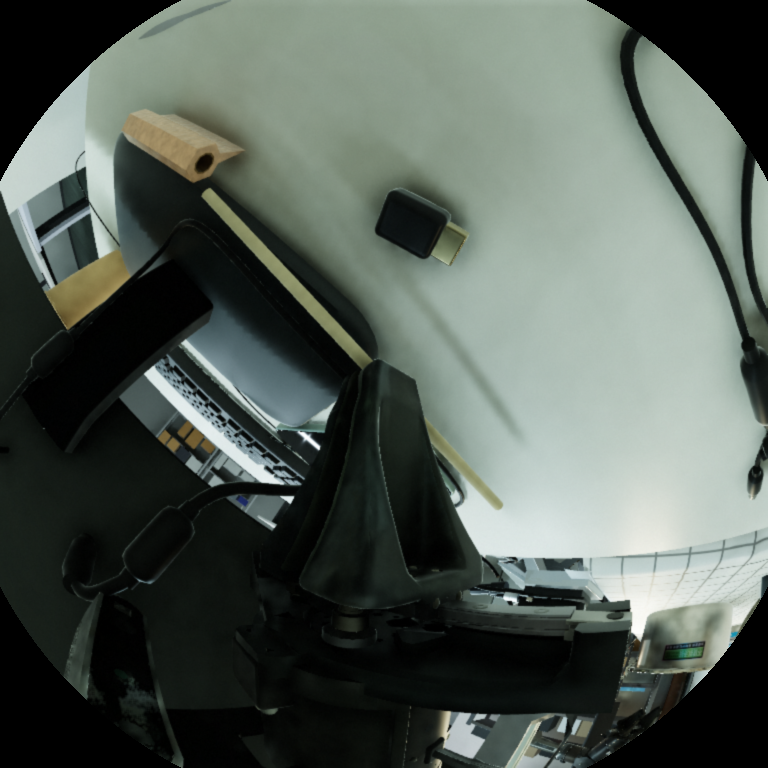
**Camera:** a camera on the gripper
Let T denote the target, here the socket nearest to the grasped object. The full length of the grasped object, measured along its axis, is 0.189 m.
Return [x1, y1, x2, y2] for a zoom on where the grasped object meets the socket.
[130, 100, 280, 250]
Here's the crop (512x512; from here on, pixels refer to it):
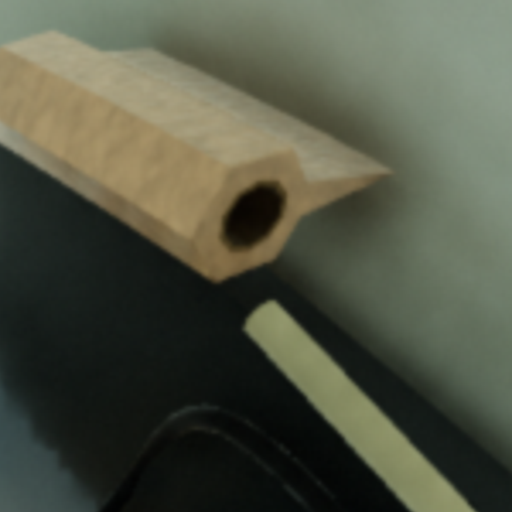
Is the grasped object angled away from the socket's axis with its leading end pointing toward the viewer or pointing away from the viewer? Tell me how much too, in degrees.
toward, 9.6°
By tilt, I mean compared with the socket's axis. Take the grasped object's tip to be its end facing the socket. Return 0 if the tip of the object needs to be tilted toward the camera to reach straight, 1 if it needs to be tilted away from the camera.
1
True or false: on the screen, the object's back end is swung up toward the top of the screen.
False
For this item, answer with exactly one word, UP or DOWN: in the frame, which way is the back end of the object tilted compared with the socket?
DOWN
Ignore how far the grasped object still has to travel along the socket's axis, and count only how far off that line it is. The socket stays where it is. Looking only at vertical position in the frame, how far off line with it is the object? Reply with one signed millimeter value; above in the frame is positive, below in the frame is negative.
-8.4 mm
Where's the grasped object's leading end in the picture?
[261, 317]
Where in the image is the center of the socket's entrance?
[253, 216]
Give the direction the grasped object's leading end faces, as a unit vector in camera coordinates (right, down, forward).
[-0.64, -0.69, -0.34]
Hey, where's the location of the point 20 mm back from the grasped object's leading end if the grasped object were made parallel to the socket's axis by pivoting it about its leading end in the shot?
[383, 402]
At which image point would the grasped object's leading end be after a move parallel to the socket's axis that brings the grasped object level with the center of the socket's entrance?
[202, 276]
